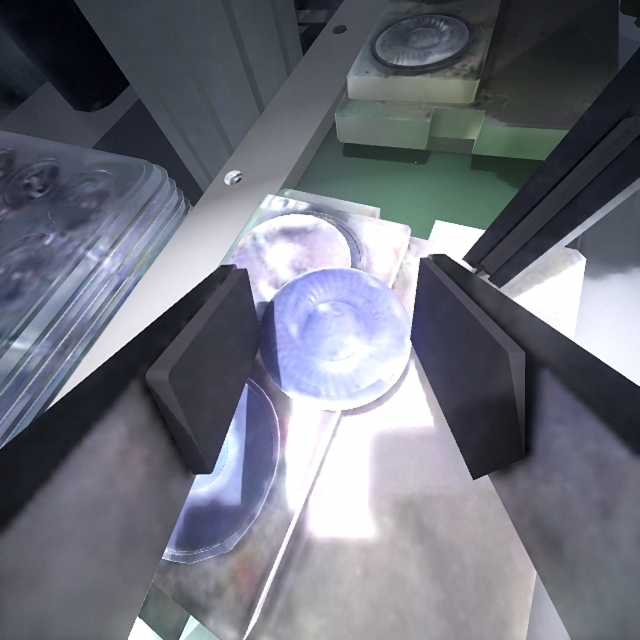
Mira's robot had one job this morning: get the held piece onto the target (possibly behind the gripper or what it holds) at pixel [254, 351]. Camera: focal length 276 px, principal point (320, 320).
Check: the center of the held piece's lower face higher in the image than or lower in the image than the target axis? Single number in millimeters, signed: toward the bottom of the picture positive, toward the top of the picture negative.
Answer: -4

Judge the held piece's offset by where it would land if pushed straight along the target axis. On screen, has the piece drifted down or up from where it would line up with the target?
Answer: Up

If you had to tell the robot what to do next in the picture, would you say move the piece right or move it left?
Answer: I'd say move it left.

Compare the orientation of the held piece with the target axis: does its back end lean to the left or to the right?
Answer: Right

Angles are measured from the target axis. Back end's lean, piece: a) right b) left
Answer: a

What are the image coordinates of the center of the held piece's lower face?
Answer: (333, 330)

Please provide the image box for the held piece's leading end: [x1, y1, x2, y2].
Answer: [258, 267, 410, 410]

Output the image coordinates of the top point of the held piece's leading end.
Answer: (332, 267)

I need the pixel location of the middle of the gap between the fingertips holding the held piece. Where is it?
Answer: (332, 303)

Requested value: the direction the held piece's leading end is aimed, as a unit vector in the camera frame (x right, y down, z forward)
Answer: [0.07, 0.40, 0.91]

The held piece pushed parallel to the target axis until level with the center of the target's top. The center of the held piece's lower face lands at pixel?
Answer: (335, 335)
